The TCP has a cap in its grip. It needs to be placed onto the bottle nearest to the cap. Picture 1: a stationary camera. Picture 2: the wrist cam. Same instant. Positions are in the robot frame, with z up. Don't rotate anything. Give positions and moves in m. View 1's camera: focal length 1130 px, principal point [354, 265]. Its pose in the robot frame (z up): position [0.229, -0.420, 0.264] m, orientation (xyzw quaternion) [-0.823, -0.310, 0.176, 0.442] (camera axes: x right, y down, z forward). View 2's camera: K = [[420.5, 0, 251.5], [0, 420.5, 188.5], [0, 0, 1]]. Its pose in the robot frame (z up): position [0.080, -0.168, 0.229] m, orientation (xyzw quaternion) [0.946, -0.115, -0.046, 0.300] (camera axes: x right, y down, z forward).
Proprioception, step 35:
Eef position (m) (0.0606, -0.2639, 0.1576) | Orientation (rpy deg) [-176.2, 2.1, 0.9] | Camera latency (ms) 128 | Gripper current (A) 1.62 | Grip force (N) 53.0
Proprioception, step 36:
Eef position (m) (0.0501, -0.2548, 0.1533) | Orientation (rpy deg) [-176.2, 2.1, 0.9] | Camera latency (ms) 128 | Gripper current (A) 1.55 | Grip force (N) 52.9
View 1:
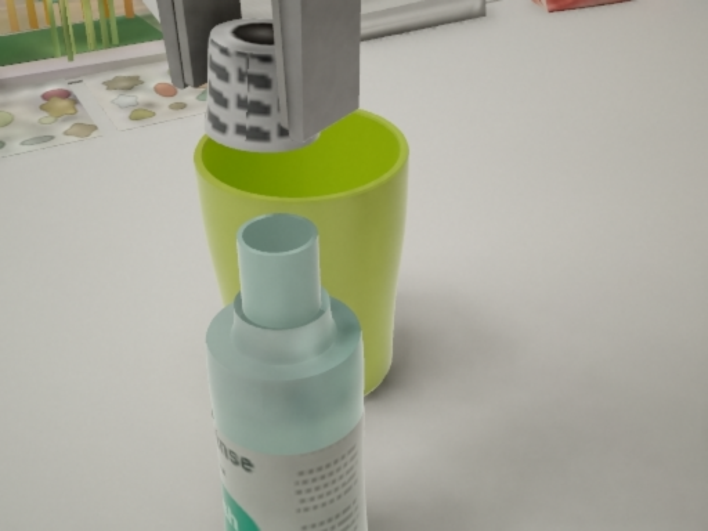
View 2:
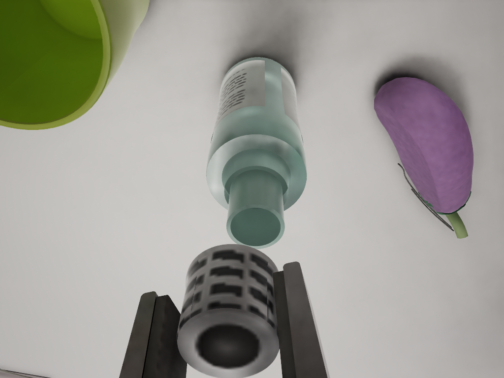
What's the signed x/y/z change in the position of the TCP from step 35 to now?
(-0.0105, 0.0091, -0.0043)
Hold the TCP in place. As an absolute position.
(0.0501, -0.2548, 0.1533)
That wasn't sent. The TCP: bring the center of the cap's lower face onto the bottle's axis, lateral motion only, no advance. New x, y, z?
(0.0558, -0.2574, 0.1533)
